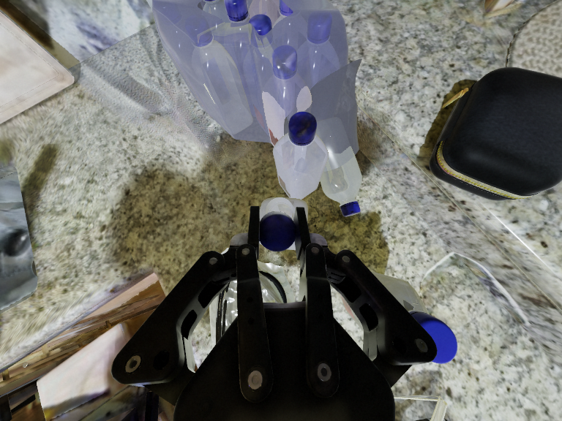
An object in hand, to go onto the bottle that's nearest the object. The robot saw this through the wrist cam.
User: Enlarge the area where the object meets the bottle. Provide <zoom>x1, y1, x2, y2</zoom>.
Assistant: <zoom>230, 190, 340, 300</zoom>
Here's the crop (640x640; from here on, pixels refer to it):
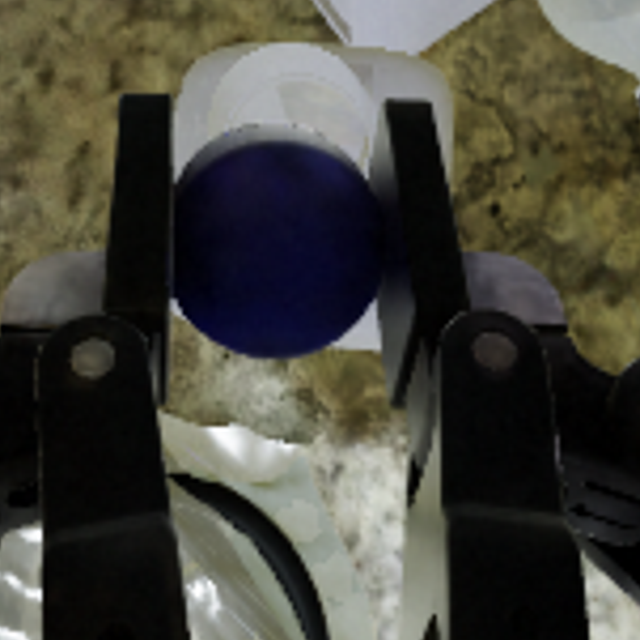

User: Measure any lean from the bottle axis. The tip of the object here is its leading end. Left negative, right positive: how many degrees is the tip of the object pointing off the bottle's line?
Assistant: -8°

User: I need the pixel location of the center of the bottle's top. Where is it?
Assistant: x=288, y=119

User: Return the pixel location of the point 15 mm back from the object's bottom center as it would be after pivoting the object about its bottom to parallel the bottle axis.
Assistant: x=260, y=207

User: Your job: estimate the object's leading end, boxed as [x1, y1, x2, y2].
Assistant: [166, 119, 371, 321]

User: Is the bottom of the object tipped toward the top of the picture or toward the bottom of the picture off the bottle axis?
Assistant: up

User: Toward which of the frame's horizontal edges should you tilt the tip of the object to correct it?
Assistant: Toward the bottom edge

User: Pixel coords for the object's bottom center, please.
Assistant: x=270, y=222

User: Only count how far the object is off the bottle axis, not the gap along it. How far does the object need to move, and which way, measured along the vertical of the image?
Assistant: 17.8 mm toward the top

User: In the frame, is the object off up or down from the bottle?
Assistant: down

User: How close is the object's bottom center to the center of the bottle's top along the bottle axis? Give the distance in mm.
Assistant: Hard to tell when looking along the axis: roughly 0 to 14 mm. A side view would settle it.

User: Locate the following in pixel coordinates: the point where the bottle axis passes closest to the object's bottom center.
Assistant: x=284, y=105

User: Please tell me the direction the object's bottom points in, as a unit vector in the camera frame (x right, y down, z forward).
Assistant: [-0.08, -0.17, 0.98]

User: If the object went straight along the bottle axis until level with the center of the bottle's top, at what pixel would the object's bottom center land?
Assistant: x=275, y=230
